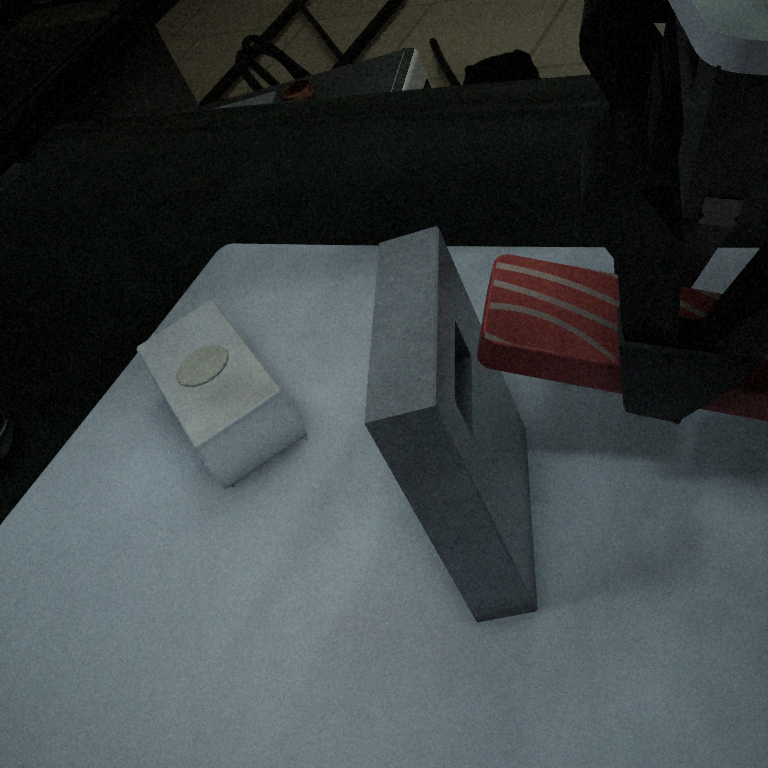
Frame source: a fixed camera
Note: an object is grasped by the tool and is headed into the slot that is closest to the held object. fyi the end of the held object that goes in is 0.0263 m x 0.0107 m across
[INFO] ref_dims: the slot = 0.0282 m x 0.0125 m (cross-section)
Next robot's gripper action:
Swing the object's back end 25 deg up in the image and 13 deg towards the camera, pivoting on its leading end. Roll it 12 deg clockwise, as seen from its back end. Move the object 14.3 mm down in the image and 1.4 mm away from the camera. Then guide it straight in.
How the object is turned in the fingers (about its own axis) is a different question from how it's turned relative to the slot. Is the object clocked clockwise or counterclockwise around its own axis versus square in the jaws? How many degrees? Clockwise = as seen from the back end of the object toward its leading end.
11 deg counterclockwise
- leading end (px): (485, 308)
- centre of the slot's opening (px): (463, 377)
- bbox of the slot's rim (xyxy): [454, 319, 472, 438]
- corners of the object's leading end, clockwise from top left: (495, 252), (481, 337), (474, 365), (488, 281)
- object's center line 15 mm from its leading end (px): (549, 320)
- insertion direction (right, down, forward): [-0.93, 0.24, 0.28]
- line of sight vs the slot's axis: 78 deg
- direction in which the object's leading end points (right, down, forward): [-0.98, -0.19, 0.04]
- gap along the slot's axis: 9.3 mm
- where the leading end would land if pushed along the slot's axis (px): (446, 318)
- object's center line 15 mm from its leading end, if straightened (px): (548, 291)
